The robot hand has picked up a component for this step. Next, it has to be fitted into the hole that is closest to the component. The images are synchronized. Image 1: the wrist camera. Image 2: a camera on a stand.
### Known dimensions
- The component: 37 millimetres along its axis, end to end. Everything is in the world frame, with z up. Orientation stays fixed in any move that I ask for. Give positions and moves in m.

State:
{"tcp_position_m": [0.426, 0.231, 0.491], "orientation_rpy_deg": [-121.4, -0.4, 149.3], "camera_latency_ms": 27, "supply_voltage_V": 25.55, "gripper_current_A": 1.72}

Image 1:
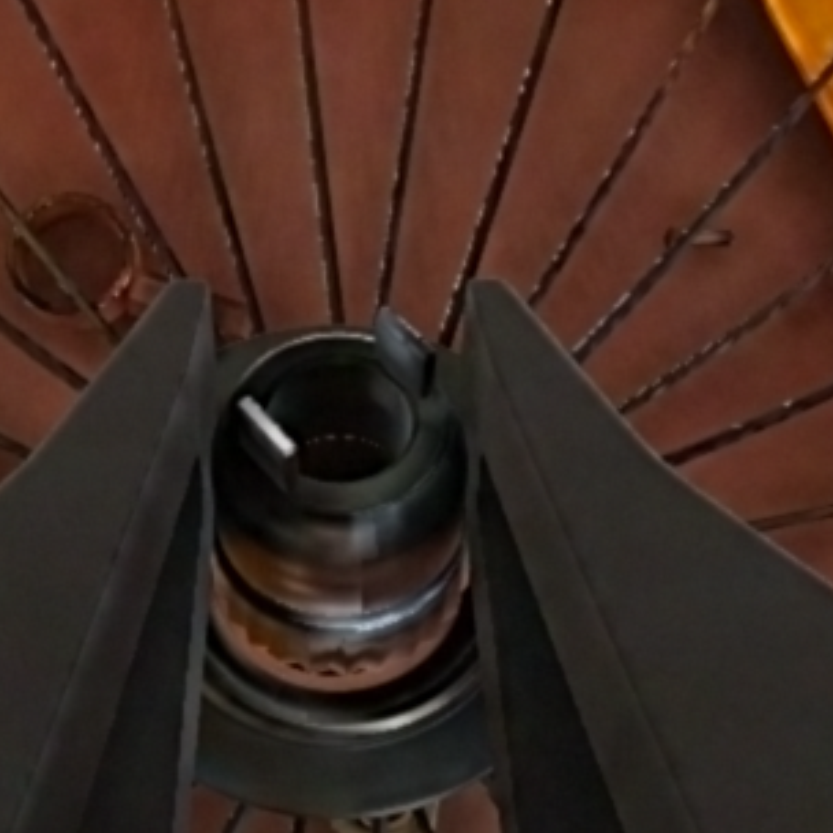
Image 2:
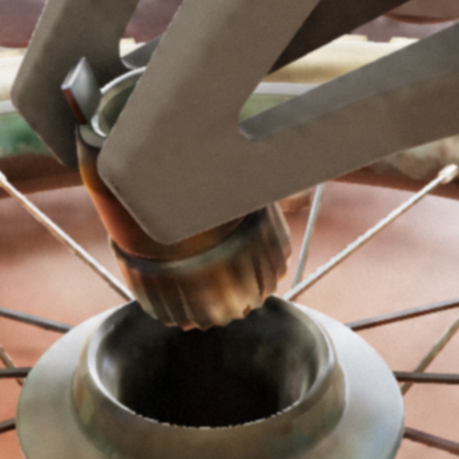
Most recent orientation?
[-121.4, -0.4, 149.3]
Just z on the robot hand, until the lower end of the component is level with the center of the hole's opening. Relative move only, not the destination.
[0.000, 0.000, -0.013]
